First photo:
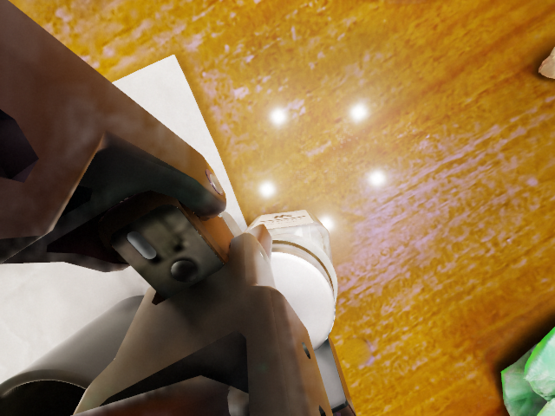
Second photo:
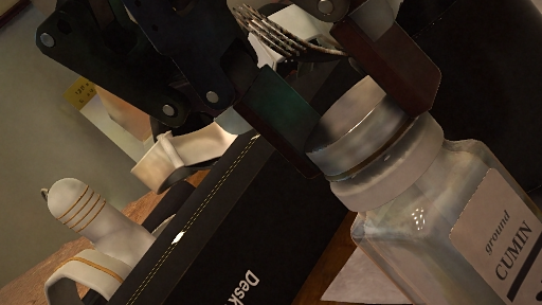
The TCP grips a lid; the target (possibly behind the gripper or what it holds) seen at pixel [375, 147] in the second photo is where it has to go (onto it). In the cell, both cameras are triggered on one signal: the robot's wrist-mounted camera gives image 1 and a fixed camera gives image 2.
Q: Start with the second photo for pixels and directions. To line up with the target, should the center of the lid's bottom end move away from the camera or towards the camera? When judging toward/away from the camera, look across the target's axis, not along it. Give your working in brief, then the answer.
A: The second photo: leading end at (375, 134), target at (375, 147)
The first photo: leading end at (276, 294), target at (286, 288)
Let g be the gap along the axis, d the offset away from the second photo's camera, and s the offset to the right in the second photo
s ≈ 2.8 mm
In the second photo it looks 3.4 mm out along the axis: 0.93 g + 0.37 d = 3.4
In the first photo it looks 2.3 mm out along the axis: 0.33 g + 0.86 d - 0.4 s = 2.3
Solving: g = 2.4 mm, d = 3.0 mm
Answer: towards
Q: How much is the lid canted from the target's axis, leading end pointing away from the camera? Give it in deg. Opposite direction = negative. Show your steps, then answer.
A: If it were straight, the lid would be seen about 69° from end-on
It's seen about 73° from end-on
Its back end leans 73 - 69 = 4° away from the camera, so its leading end points towards the camera
Answer: -4
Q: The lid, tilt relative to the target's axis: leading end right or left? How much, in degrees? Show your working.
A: Leading end at (375, 134)
10 mm back along its center line: (355, 112)
If it were straight, that would be at (356, 112)
The difference has a component of 0.8 px left
At about 3.1 px/mm, that's 0.8 / 3.1 = 0.3 mm
Its back end leans asin(0.3 / 10) = 2° that way, so its leading end points right
Answer: 2° right
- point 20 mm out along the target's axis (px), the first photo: (286, 309)
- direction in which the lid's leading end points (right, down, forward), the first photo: [0.04, -0.15, 0.99]
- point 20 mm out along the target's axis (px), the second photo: (336, 104)
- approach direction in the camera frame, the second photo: [0.66, 0.69, 0.28]
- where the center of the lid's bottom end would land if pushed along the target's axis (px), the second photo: (380, 139)
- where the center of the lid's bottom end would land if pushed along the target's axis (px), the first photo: (276, 292)
